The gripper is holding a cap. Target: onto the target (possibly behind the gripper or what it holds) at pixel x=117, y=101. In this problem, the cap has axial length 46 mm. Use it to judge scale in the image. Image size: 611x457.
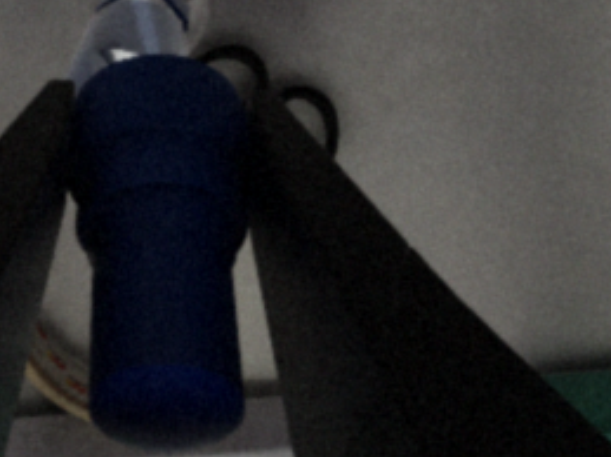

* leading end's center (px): (157, 116)
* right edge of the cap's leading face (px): (240, 128)
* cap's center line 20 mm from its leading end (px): (160, 223)
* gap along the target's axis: 7.4 mm
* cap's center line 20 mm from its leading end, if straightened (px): (146, 178)
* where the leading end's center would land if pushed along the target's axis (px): (161, 98)
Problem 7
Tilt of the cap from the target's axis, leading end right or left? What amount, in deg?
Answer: 10° left
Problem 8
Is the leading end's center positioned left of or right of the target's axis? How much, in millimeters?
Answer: 7.2 mm right
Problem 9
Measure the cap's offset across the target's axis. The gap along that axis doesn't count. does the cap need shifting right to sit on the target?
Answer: no
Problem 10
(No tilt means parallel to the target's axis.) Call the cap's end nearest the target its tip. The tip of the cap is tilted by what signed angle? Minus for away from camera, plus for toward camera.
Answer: +21°
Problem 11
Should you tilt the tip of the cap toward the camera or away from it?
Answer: away
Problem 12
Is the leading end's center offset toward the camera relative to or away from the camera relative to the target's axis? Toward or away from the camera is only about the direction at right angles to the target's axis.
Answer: toward
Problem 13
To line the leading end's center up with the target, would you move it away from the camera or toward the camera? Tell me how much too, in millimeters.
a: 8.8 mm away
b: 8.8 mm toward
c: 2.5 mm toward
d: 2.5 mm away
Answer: d
